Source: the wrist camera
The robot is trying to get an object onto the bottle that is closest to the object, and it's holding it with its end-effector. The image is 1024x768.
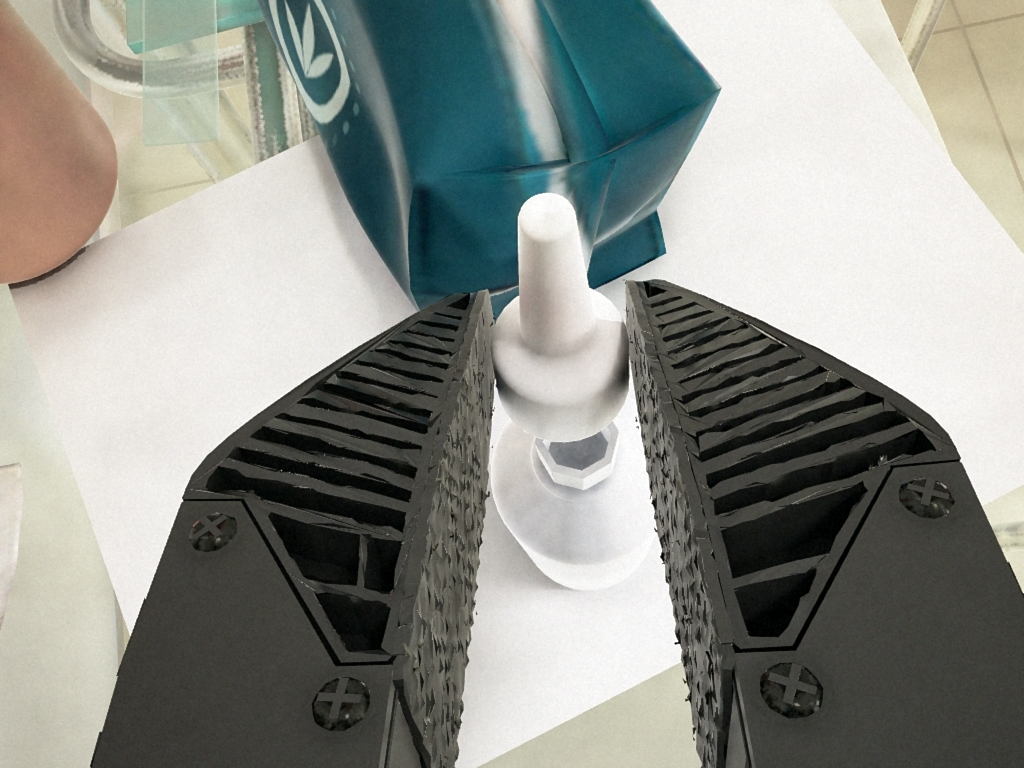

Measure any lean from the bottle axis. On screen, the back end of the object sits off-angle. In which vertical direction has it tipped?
Up

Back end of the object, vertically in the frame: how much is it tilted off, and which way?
9°, up

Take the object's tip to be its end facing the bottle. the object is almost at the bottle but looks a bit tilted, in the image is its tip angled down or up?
its tip is angled down.

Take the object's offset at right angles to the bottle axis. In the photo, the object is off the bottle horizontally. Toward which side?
The left side

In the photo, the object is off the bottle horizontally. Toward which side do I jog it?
The right side

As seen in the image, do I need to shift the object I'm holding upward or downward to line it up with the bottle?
downward

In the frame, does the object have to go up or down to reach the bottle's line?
It has to go down in the frame.
